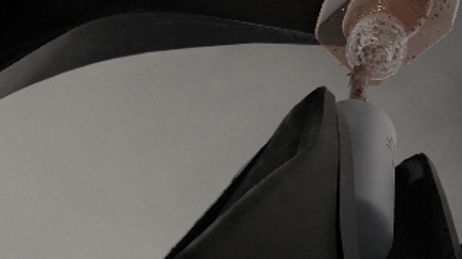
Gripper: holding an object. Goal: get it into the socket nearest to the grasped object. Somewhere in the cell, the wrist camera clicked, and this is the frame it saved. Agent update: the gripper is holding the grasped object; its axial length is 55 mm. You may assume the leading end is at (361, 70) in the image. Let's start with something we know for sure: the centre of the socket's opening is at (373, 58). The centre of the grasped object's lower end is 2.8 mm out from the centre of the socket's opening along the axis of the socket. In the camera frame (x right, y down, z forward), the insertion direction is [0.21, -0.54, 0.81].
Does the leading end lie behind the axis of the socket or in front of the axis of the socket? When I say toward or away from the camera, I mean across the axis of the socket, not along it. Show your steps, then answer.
Leading end at (361, 70), socket at (373, 58)
Gap along the axis ≈ 2.8 mm
Pushed straight in, it lands at (363, 63)
Its miss has a component of 7.3 px away from the viewer
Scale that way ≈ 4.17 px/mm
Offset = 7.3 / 4.17 = 1.8 mm
=> behind
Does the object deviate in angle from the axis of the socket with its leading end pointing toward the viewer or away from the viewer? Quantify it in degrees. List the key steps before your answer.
If it were straight, the object would be seen about 35° from end-on
It's seen about 27° from end-on
Its back end leans 35 - 27 = 8° toward the viewer, so its leading end points away from the viewer
=> 8° away
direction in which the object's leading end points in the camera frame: [0.10, -0.44, 0.89]
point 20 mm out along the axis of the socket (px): (356, 118)
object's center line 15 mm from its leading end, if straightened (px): (348, 115)
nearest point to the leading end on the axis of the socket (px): (371, 66)
